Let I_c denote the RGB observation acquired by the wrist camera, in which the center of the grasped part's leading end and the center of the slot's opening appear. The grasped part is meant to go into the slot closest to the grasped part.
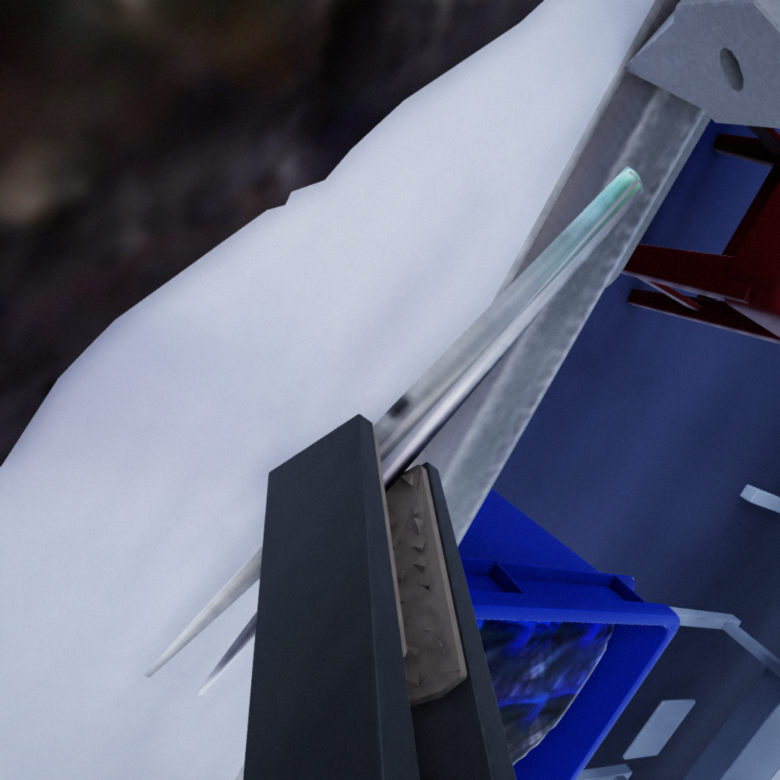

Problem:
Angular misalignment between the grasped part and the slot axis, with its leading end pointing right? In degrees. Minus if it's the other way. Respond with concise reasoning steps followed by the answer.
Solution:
Leading end at [637, 176]
50 mm back along its center line: [467, 363]
If it were straight, that would be at [470, 365]
The difference has a component of 4.2 px left
At about 4.9 px/mm, that's 4.2 / 4.9 = 0.9 mm
Its rear end leans asin(0.9 / 50) = 1° that way, so its leading end points right
=> 1

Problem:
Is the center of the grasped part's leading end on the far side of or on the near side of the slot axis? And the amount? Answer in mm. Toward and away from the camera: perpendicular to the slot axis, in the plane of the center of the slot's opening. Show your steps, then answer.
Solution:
Leading end at [637, 176], slot at [731, 70]
Gap along the axis ≈ 31.0 mm
Pushed straight in, it lands at [743, 56]
Its miss has a component of 17.9 px to the near side
Scale that way ≈ 3.72 px/mm
Offset = 17.9 / 3.72 = 4.8 mm
=> near side, 4.8 mm

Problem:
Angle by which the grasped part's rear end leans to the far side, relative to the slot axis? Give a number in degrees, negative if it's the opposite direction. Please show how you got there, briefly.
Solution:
If it were straight, the grasped part would be seen about 64° from end-on
It's seen about 68° from end-on
Its rear end leans 68 - 64 = 4° to the far side, so its leading end points to the near side
=> 4
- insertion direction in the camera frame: [0.66, -0.75, -0.03]
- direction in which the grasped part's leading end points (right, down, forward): [0.66, -0.74, -0.11]
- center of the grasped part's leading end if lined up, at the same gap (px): [630, 185]
